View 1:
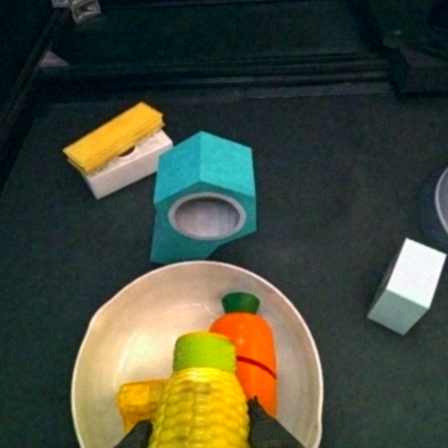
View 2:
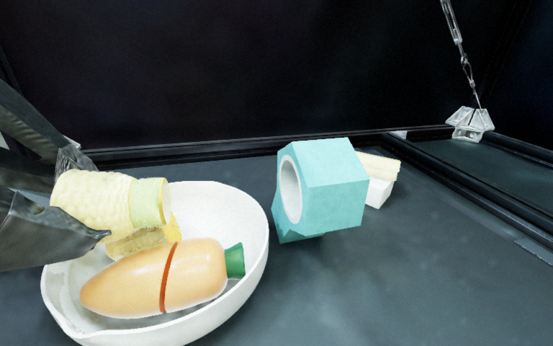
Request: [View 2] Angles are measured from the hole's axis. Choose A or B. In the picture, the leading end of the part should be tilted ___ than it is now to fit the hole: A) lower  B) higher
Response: B
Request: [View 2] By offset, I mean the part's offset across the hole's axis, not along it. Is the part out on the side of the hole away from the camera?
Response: No
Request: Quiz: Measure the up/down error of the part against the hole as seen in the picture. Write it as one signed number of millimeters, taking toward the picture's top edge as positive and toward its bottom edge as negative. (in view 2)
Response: +2.2 mm
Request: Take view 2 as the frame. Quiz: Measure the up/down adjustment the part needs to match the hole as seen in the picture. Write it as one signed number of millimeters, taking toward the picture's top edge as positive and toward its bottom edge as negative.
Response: -2.2 mm
